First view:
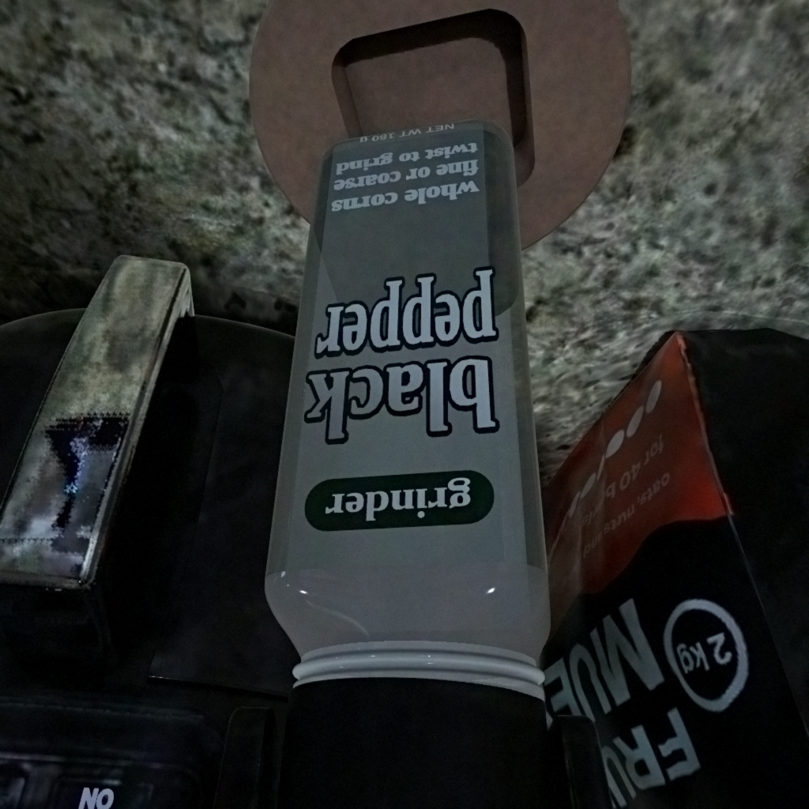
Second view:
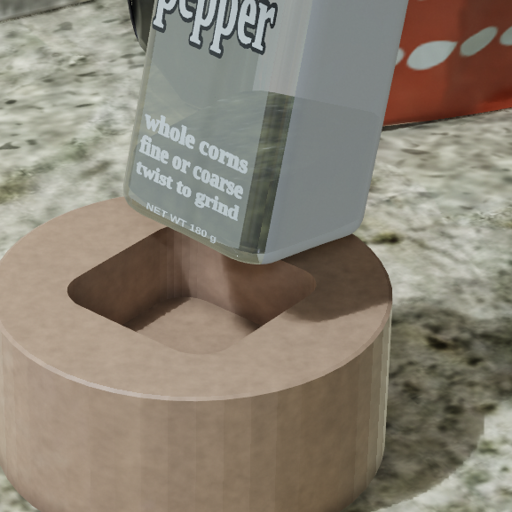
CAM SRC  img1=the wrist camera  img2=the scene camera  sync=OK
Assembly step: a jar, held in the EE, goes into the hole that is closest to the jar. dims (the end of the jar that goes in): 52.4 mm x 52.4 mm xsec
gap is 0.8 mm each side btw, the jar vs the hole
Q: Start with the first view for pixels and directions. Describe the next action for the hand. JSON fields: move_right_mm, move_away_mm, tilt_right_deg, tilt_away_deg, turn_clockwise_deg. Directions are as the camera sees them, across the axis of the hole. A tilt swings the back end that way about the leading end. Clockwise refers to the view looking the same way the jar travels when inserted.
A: {"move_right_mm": 3.9, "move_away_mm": -13.6, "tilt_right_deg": 1, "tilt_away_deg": -11, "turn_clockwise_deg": -1}
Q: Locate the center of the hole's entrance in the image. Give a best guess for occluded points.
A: (438, 121)
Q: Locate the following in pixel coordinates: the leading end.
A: (425, 197)
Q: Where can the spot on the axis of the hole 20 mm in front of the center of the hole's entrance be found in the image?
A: (439, 156)
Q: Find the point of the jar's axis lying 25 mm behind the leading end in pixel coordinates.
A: (425, 262)
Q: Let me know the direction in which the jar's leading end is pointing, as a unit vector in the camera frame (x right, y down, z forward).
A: [0.03, -0.86, 0.51]
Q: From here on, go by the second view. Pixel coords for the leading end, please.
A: (239, 219)
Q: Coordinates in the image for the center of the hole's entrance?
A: (191, 286)
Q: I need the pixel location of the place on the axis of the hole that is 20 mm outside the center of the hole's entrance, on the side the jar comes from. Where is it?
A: (192, 223)
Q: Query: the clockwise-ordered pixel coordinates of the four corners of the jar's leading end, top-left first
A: (112, 204), (227, 168), (364, 233), (252, 274)
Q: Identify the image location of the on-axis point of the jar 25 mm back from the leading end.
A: (255, 133)
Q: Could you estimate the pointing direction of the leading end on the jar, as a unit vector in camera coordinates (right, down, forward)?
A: [-0.18, 0.89, 0.43]
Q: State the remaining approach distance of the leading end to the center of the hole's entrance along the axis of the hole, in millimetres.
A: 17.9 mm
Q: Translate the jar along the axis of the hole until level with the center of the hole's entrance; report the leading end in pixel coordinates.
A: (238, 276)
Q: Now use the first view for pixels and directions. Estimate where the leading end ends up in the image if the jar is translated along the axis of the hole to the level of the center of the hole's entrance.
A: (425, 165)
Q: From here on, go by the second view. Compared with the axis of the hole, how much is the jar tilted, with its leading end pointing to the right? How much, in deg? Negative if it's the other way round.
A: -8.7
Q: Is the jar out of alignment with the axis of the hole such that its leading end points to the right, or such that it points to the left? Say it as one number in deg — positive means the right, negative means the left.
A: -8.7
